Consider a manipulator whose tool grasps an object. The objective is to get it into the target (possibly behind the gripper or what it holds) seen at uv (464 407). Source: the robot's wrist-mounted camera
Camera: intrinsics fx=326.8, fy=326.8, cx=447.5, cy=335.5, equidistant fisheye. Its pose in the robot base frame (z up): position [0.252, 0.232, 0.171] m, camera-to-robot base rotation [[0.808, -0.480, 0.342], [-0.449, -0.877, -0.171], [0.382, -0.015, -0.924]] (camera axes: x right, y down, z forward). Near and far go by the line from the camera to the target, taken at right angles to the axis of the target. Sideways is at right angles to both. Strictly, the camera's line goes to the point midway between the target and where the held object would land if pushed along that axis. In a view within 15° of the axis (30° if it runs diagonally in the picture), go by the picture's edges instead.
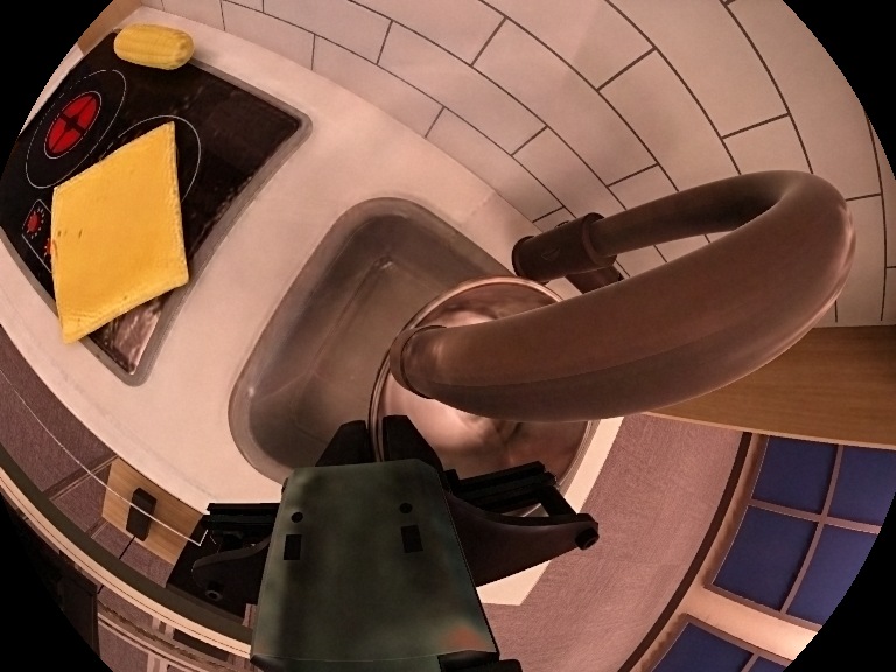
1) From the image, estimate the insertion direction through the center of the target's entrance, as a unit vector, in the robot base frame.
[0.00, 0.00, -1.00]
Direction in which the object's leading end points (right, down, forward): [-0.40, -0.07, 0.91]
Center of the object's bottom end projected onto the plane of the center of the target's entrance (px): (448, 388)

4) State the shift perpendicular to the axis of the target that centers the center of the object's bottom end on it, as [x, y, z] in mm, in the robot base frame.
[3.4, -15.7, 0.0]

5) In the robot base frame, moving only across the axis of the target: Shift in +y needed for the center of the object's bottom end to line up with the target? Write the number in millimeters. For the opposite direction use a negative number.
-15.7
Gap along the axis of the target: 12.1 mm

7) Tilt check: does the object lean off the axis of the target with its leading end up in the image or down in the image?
Up

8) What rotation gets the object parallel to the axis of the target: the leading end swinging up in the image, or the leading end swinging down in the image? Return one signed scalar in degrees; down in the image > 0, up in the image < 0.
4

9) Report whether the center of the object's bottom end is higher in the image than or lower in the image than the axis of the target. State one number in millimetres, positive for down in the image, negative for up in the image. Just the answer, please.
-6.9

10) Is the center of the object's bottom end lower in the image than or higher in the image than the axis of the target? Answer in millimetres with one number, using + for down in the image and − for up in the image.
-6.9

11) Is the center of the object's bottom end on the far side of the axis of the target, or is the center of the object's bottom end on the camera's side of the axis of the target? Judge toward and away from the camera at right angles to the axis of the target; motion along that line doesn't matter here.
Camera's side

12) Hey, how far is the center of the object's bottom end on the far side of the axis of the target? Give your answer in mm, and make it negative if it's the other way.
-14.5

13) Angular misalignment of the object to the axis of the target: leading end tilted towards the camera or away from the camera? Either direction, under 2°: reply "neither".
Towards

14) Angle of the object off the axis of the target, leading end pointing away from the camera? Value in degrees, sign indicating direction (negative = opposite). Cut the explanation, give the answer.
-3
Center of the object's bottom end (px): (456, 391)
